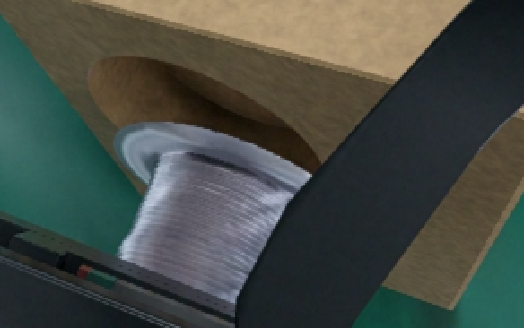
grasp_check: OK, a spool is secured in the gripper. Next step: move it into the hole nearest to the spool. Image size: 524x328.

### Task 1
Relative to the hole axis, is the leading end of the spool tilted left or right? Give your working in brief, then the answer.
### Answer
Leading end at (230, 186)
20 mm back along its center line: (203, 253)
If it were straight, that would be at (199, 251)
The difference has a component of 4.0 px right
At about 3.8 px/mm, that's 4.0 / 3.8 = 1.1 mm
Its tail end leans asin(1.1 / 20) = 3° that way, so its leading end points left
So: Left
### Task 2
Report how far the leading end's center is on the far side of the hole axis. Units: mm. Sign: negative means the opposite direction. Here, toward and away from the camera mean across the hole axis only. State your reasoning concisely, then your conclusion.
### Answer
Leading end at (230, 186), hole at (204, 138)
Gap along the axis ≈ 6.9 mm
Pushed straight in, it lands at (240, 165)
Its miss has a component of 8.4 px to the far side
Scale that way ≈ 1.35 px/mm
Offset = 8.4 / 1.35 = 6.2 mm
So: 6.2
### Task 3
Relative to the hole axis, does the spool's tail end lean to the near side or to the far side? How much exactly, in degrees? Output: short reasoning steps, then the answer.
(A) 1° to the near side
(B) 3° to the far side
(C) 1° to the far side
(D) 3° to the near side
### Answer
If it were straight, the spool would be seen about 71° from end-on
It's seen about 70° from end-on
Its tail end leans 71 - 70 = 1° to the near side, so its leading end points to the far side
So: A
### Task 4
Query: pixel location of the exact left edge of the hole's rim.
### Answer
(86, 80)
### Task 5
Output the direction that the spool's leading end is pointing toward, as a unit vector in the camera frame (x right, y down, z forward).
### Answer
[0.34, -0.90, 0.28]
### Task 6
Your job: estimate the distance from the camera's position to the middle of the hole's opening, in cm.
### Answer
16.7 cm
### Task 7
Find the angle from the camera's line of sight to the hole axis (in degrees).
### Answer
68
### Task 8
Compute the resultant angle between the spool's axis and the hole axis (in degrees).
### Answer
4
